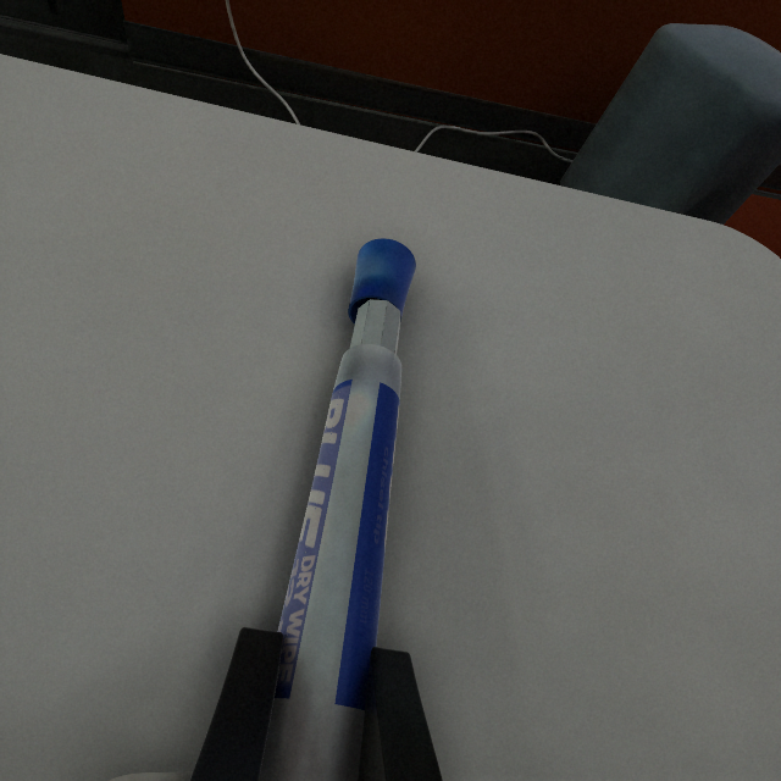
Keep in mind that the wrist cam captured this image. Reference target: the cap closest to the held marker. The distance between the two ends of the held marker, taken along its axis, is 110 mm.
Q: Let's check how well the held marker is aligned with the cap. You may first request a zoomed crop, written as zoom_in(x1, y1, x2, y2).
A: zoom_in(280, 260, 480, 460)
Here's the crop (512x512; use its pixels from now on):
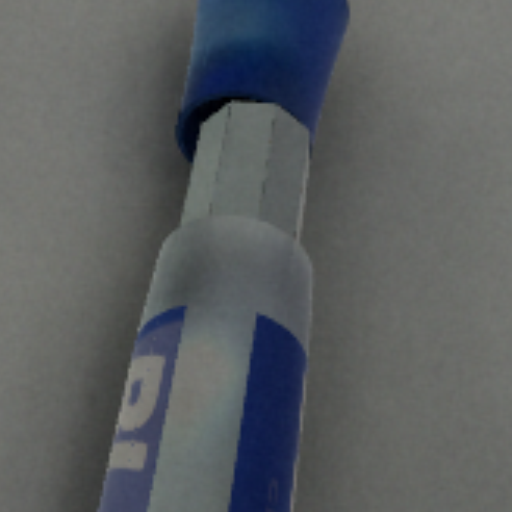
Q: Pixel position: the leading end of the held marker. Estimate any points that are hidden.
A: (256, 143)
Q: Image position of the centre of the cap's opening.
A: (243, 142)
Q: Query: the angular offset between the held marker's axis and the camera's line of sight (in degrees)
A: 43.1
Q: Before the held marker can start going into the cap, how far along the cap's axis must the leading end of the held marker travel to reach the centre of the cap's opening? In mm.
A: 1 mm
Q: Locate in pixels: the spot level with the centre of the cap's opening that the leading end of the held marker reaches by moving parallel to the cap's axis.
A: (257, 137)
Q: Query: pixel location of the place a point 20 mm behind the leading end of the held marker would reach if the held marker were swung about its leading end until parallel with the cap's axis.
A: (225, 283)
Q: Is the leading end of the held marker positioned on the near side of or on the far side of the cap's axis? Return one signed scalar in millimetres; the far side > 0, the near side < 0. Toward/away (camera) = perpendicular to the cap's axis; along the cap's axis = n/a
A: -1
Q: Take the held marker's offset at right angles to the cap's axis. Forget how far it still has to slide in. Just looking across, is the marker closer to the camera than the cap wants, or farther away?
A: closer
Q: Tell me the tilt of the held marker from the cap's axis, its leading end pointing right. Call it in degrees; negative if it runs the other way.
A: -2.1
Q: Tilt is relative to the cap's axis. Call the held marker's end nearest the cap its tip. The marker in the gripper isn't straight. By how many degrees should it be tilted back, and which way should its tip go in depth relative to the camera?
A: 4.0°, tip toward the camera
